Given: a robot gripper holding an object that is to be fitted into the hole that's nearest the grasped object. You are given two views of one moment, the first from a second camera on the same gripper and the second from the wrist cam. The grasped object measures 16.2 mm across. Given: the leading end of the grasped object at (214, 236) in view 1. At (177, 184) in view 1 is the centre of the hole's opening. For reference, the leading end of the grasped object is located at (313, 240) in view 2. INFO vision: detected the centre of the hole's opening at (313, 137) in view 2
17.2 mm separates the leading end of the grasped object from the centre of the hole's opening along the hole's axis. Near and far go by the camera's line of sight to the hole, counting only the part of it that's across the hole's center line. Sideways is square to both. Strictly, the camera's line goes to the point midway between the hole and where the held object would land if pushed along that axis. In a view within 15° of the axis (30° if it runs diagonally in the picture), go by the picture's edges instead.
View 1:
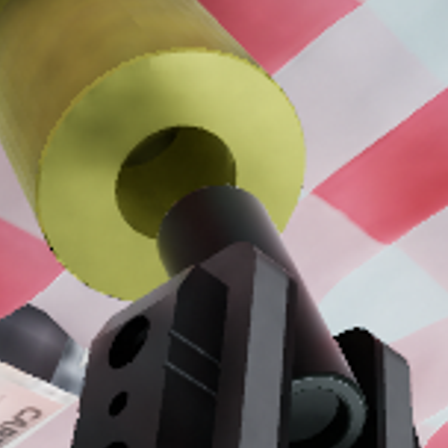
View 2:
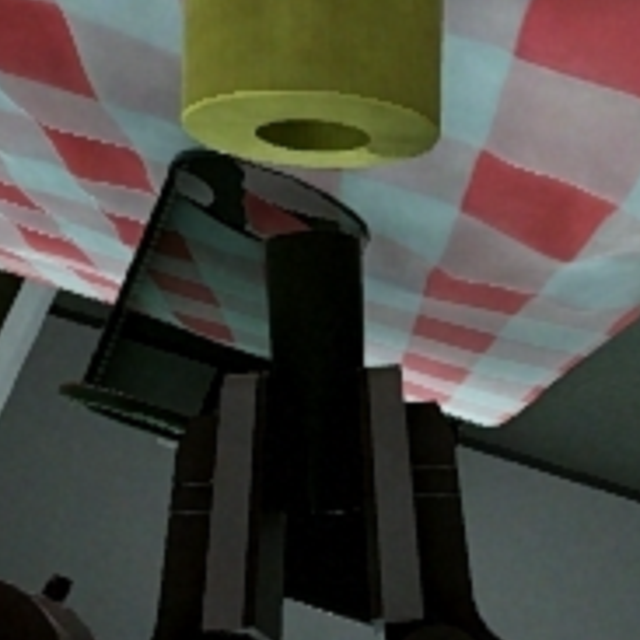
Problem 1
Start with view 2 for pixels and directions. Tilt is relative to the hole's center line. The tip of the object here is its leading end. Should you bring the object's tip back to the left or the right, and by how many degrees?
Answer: The right, 4°
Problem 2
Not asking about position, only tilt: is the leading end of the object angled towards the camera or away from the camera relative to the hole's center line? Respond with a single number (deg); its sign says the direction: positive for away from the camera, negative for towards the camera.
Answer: 4
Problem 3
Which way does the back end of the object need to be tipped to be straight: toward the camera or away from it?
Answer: The back end needs to be tipped away from the camera.
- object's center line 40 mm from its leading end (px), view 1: (299, 406)
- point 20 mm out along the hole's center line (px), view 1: (221, 248)
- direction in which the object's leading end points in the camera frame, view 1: [-0.29, -0.53, 0.80]
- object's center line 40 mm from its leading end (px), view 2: (323, 485)
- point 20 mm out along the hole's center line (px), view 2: (310, 257)
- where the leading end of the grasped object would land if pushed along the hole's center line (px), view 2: (315, 137)
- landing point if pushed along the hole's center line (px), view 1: (176, 182)
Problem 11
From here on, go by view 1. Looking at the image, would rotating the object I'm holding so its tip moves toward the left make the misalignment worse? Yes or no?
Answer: No
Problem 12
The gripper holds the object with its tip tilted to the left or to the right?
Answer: The tip is tilted to the right.
